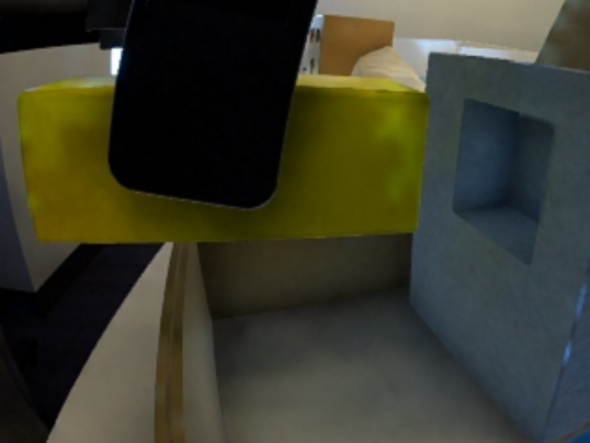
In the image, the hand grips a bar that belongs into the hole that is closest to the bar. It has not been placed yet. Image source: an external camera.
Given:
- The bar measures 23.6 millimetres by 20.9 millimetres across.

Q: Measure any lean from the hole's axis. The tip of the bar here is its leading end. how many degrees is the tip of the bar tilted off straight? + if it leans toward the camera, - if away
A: +6°
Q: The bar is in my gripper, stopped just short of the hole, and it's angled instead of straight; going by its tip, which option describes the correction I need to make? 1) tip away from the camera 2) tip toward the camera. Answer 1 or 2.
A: 1
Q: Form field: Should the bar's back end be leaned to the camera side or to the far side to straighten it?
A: The back end should be leaned 6° to the camera side.
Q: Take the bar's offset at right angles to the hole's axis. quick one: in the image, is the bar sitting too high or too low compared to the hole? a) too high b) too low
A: a
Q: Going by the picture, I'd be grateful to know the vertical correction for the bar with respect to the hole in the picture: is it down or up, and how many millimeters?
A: Down, 5.4 mm
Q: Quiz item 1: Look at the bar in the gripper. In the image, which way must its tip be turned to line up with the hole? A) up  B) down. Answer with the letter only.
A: A
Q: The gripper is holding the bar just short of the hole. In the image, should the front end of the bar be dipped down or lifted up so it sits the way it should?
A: up
